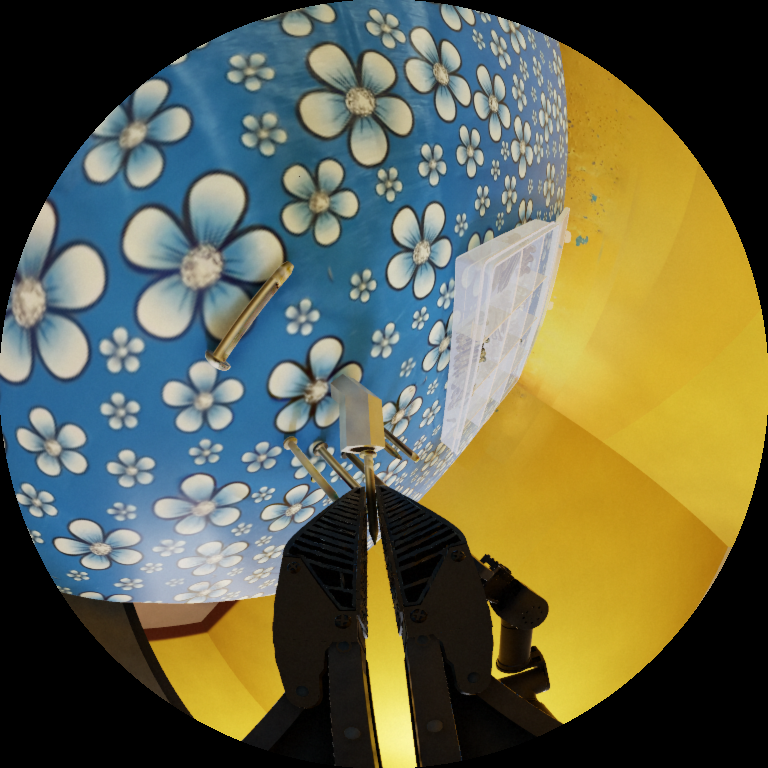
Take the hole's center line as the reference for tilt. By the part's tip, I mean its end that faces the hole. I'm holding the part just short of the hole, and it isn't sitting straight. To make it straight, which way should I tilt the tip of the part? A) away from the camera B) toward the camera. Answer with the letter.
B
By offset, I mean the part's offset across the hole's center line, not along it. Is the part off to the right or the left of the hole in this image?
The right
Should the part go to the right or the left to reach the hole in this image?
The left
